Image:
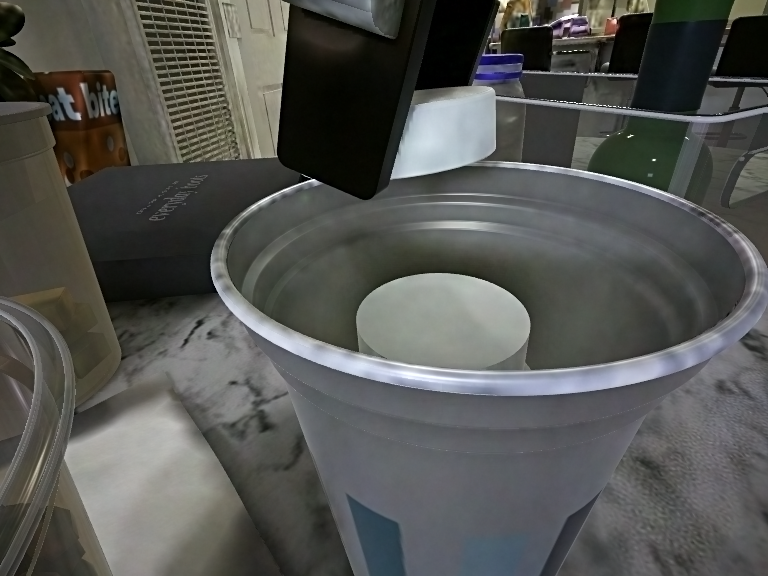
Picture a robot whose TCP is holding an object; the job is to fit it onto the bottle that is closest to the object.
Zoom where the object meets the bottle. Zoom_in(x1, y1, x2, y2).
zoom_in(250, 70, 640, 460)
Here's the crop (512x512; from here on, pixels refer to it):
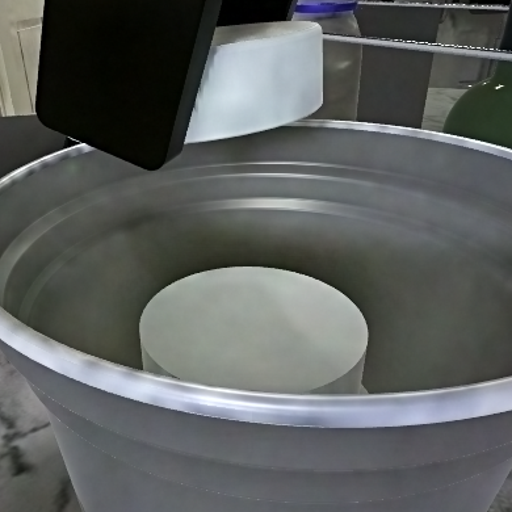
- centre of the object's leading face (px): [191, 114]
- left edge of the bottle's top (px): [138, 319]
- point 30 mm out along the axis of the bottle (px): [255, 156]
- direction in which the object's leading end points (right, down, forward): [0.12, 0.87, 0.47]
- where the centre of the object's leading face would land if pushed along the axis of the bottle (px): [196, 267]
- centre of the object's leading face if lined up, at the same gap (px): [255, 142]

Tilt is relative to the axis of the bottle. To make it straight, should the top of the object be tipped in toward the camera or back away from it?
It should be tipped 2 degrees in toward the camera.

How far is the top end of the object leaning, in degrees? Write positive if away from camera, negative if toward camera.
+2°

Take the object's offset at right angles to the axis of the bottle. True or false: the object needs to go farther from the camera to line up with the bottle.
False

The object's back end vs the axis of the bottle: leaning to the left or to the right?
left

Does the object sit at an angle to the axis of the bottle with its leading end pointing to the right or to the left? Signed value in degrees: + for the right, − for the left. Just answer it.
+4
